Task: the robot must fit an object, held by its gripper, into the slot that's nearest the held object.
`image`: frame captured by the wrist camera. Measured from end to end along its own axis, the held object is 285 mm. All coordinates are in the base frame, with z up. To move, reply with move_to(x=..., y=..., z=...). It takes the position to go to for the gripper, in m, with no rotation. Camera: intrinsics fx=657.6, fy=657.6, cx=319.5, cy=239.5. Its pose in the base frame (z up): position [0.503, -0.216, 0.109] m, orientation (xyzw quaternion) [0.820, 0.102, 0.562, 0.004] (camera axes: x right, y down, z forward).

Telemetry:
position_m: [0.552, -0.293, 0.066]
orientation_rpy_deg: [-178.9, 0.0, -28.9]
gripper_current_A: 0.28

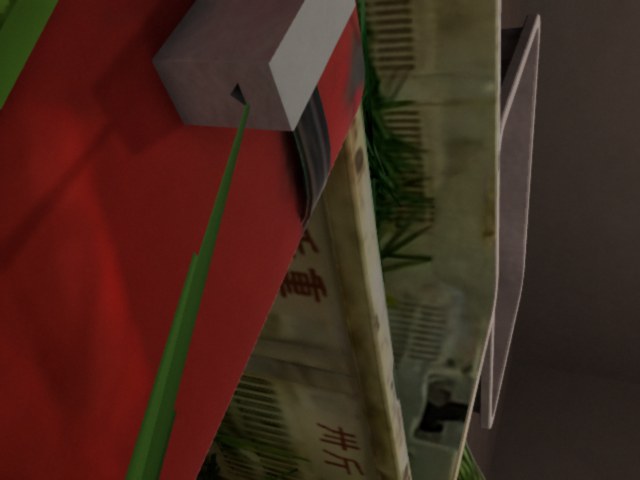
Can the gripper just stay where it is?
move_to(x=0.552, y=-0.293, z=0.066)
